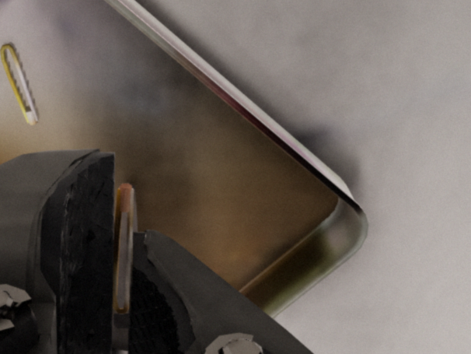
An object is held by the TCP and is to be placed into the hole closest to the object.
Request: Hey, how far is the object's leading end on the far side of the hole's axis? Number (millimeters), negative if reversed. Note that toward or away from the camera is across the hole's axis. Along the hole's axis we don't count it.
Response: 1.7
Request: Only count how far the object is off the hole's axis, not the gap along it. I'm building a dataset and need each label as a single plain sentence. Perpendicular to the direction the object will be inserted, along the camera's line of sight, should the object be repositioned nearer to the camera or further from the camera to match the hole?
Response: It should be repositioned nearer to the camera.
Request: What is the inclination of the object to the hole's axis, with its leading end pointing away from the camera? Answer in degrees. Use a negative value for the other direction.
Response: -8
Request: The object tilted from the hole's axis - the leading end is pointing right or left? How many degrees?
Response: 1° right
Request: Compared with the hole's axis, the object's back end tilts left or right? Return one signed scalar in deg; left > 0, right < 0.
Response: 1
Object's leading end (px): (120, 313)
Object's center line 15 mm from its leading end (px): (123, 249)
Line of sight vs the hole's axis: 45°
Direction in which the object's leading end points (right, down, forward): [-0.07, 0.92, 0.37]
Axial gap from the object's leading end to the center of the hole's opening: 0.2 mm
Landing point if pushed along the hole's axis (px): (120, 314)
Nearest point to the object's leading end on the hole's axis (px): (129, 320)
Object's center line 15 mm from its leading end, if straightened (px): (124, 256)
